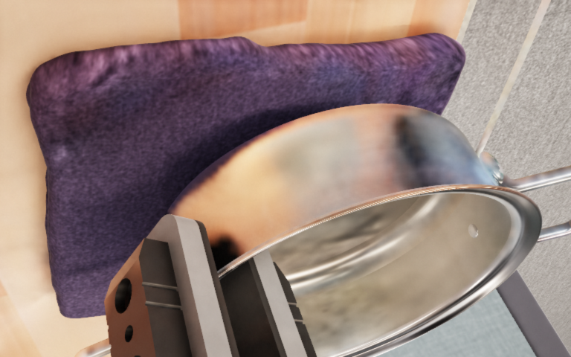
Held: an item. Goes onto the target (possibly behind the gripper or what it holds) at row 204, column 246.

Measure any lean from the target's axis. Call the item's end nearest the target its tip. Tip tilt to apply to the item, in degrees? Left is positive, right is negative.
+2°
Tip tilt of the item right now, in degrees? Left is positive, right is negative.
-2°
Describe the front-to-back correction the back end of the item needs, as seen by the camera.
Leaning toward the camera
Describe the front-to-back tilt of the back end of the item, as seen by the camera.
Leaning away from the camera
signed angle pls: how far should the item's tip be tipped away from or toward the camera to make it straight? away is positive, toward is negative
+3°
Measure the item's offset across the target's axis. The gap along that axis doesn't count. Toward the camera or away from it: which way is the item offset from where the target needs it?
Toward
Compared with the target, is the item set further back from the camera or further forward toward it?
Further forward
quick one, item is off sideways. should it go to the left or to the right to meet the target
to the left
